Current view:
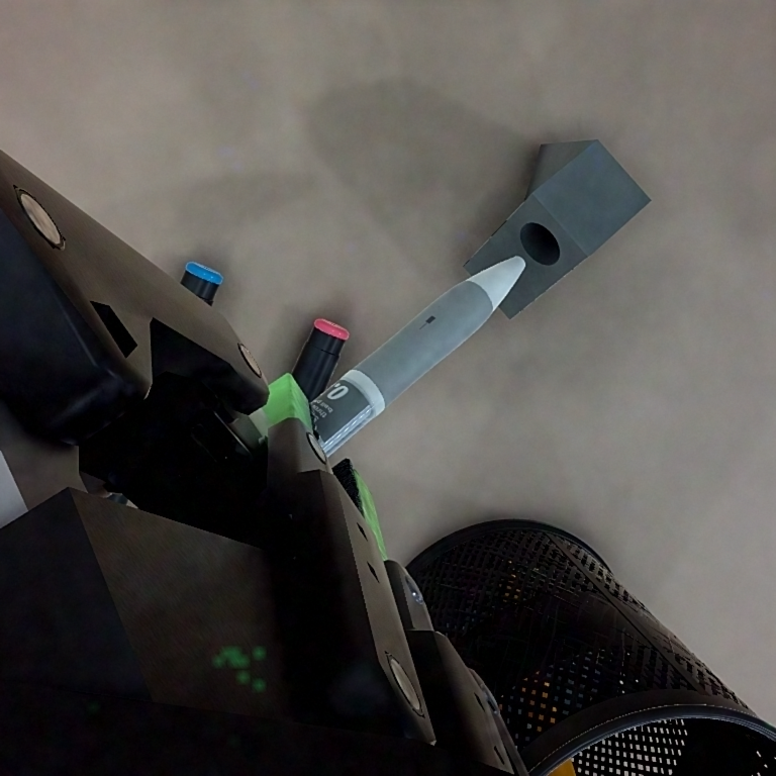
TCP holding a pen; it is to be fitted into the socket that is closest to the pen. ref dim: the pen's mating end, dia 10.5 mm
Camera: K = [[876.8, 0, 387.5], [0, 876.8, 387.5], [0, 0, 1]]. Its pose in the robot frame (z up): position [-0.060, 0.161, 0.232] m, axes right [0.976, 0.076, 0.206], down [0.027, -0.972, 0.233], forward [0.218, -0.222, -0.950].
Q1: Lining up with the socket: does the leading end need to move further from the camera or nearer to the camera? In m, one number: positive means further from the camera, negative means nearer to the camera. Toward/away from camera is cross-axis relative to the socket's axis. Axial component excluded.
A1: -0.003
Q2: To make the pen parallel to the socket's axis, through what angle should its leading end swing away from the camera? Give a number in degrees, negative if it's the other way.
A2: 0
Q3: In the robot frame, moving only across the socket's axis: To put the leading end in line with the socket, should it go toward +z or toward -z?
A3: +z
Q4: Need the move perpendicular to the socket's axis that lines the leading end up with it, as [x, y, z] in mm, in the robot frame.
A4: [0.2, 1.6, 2.6]
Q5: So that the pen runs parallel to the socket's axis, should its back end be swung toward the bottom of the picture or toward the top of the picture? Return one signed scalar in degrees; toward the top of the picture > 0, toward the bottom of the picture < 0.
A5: -1
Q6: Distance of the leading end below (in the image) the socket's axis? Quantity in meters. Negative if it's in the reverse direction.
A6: 0.000
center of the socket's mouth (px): [539, 244]
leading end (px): [520, 261]
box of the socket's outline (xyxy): [520, 222, 559, 265]
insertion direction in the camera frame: [0.69, -0.59, 0.42]
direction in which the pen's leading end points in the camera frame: [0.69, -0.59, 0.42]
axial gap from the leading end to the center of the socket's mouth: 0.005 m
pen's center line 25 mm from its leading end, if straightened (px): [448, 322]
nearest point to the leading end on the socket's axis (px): [525, 256]
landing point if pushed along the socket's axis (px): [533, 250]
